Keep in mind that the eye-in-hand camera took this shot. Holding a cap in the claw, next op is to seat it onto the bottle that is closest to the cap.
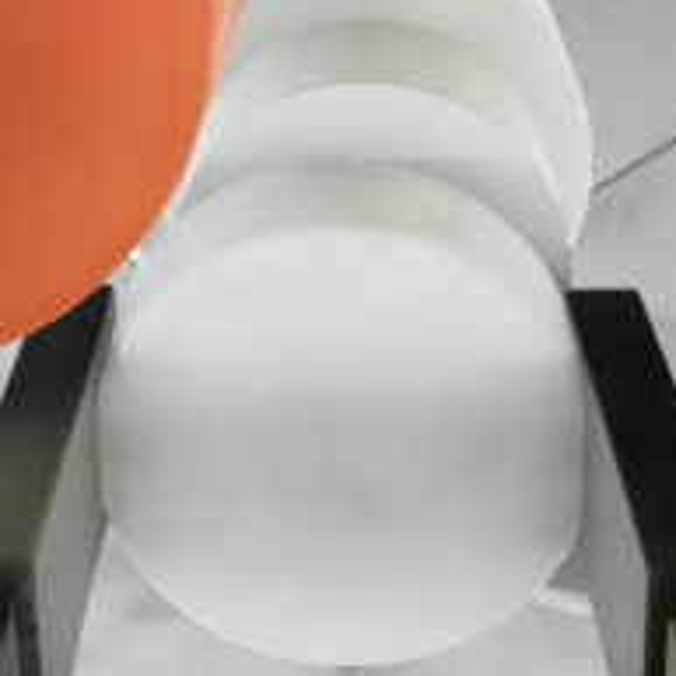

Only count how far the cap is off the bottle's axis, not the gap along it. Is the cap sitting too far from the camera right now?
Yes

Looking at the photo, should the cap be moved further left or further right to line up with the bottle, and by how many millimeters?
Further right, 2 mm

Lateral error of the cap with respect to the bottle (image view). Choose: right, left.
Left

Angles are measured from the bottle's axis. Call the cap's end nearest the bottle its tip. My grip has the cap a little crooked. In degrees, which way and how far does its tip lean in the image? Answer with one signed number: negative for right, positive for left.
2°

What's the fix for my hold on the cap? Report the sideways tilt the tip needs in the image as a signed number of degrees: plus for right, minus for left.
2°
